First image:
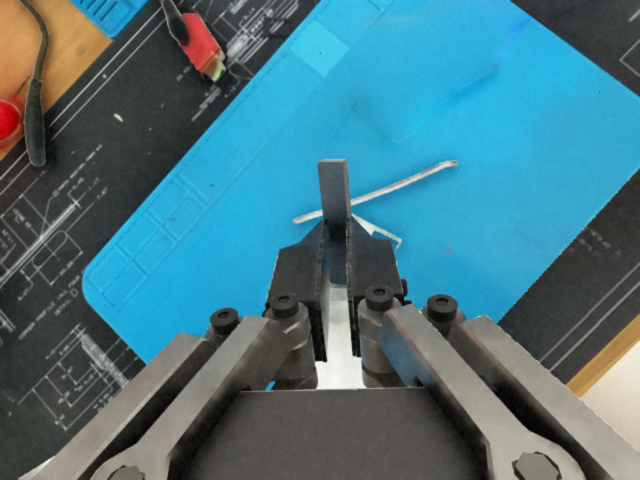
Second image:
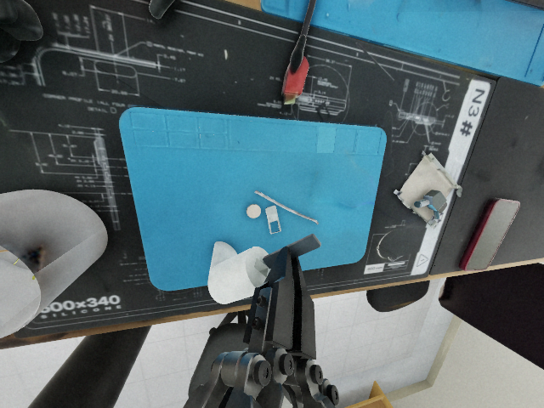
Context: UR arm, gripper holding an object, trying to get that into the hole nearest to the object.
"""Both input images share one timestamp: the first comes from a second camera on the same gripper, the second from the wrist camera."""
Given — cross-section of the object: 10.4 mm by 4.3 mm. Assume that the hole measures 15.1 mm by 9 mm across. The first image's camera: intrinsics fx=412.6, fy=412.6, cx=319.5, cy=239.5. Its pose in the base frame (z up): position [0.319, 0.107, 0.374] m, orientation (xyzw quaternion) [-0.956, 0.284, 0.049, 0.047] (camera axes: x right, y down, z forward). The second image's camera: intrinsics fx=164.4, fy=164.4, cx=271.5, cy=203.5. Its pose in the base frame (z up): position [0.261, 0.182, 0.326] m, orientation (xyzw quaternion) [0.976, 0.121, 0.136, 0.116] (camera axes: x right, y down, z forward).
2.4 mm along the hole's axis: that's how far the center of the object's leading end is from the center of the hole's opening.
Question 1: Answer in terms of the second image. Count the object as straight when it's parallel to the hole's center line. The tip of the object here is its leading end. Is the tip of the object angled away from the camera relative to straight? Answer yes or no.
yes

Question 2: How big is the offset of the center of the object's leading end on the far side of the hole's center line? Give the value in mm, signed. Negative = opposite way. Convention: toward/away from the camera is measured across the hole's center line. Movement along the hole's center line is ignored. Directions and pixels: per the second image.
+5.1

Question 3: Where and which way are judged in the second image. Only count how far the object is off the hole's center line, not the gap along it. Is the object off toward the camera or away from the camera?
away from the camera

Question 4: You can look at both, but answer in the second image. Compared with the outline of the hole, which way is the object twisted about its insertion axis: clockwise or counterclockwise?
It's twisted clockwise.

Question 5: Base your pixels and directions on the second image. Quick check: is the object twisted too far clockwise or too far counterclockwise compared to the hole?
clockwise

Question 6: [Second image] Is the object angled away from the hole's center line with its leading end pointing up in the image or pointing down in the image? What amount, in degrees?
Down, 2°

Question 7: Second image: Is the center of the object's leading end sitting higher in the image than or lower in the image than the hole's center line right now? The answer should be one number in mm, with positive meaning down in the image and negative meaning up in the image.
-1.9

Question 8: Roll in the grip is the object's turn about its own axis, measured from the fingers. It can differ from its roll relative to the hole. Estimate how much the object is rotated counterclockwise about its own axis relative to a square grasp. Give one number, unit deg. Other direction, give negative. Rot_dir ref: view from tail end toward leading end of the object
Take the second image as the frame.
-23
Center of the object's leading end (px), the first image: (343, 282)
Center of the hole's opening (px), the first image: (337, 294)
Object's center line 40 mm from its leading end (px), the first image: (334, 186)
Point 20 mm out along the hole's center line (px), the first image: (335, 248)
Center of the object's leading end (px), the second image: (266, 262)
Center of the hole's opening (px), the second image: (261, 267)
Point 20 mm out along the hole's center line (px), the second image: (280, 259)
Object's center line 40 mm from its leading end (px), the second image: (305, 244)
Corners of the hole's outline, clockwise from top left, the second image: (256, 257), (268, 267), (266, 277), (253, 267)
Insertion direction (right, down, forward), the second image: [-0.76, 0.47, 0.45]
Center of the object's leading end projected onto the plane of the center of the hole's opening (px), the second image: (264, 263)
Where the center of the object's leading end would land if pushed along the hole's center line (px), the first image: (343, 287)
